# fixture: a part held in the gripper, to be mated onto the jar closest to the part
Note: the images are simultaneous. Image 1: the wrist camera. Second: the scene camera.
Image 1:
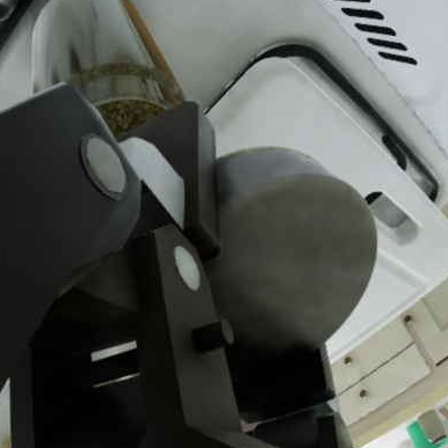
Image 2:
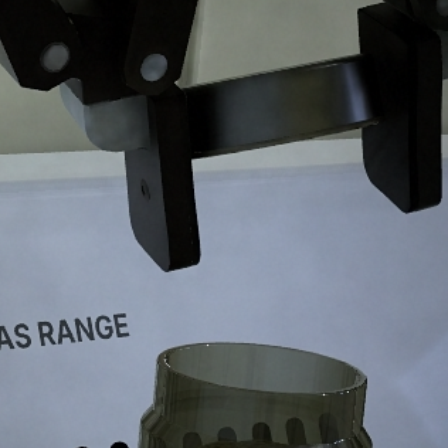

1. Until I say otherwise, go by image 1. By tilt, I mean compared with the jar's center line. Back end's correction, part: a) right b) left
b

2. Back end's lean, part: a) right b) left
a

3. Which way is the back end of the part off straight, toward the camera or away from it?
Toward the camera, by 15°.

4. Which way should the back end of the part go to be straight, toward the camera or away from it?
Away from the camera, by 15°.

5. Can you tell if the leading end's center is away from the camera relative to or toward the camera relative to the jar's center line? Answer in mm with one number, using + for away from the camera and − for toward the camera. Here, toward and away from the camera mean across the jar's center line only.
-0.1

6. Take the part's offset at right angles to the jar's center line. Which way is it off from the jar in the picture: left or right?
Right

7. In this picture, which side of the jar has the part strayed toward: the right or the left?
It has strayed toward the right.
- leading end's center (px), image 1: (247, 254)
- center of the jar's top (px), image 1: (122, 162)
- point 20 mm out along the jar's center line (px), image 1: (138, 216)
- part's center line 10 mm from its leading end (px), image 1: (271, 282)
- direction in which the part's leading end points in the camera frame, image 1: [-0.40, -0.46, 0.79]
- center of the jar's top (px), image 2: (262, 367)
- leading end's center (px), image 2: (269, 142)
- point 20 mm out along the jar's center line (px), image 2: (272, 265)
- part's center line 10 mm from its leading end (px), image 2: (260, 91)
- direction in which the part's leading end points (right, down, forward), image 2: [0.19, 0.98, 0.09]
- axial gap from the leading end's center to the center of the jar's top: 40.8 mm
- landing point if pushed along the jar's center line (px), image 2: (249, 344)
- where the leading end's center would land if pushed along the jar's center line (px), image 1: (189, 135)
